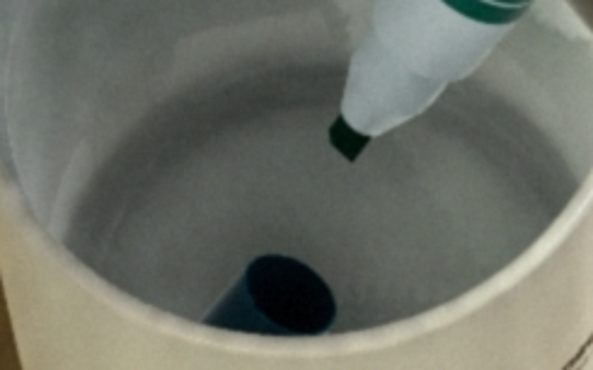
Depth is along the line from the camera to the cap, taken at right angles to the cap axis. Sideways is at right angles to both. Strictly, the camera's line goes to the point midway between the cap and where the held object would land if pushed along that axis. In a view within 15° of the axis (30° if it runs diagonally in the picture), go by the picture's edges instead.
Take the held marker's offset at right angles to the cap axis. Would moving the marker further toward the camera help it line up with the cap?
Yes
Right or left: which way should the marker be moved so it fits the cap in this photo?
right
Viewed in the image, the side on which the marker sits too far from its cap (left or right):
Left
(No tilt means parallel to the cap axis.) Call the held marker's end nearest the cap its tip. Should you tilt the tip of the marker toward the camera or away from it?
away
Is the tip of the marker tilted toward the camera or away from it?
toward
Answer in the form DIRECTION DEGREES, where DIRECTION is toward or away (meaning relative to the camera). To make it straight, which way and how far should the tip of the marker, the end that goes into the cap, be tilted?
away 2
